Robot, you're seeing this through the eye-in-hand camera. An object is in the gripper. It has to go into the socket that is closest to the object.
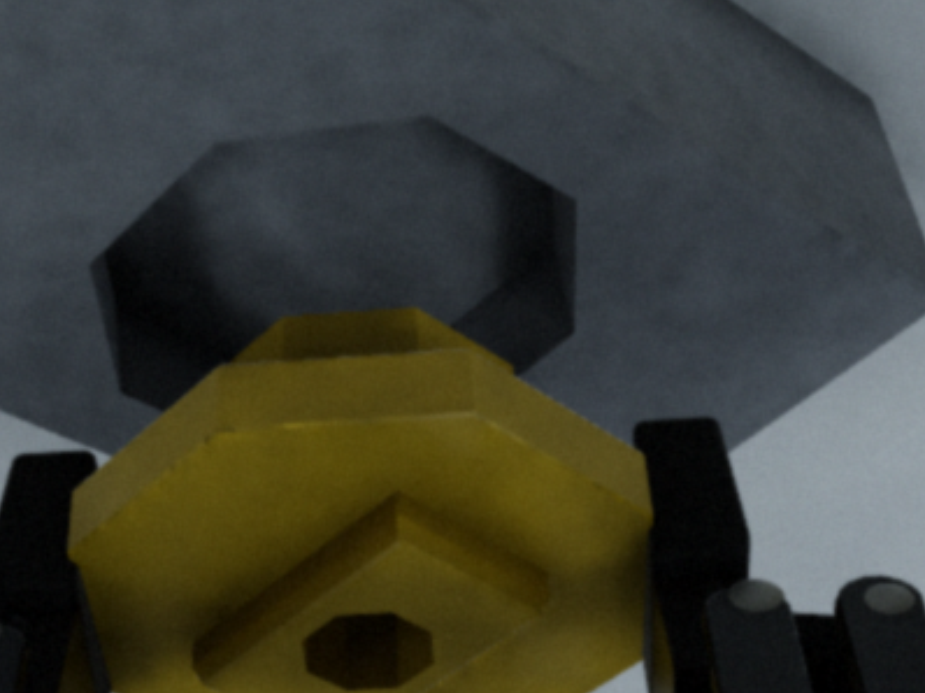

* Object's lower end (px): [361, 416]
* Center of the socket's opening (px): [340, 300]
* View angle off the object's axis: 48°
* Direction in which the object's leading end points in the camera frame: [-0.02, -0.75, 0.66]
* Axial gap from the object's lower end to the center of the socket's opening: 16.7 mm
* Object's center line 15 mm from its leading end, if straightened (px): [380, 549]
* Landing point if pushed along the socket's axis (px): [341, 282]
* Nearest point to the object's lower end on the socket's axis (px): [360, 433]
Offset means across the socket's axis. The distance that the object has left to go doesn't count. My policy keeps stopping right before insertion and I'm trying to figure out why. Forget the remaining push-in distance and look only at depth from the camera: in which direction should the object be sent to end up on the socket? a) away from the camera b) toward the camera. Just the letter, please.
a
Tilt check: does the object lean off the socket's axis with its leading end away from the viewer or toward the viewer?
Away
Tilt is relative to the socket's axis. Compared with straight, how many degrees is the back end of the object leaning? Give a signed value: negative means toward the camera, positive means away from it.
-4°
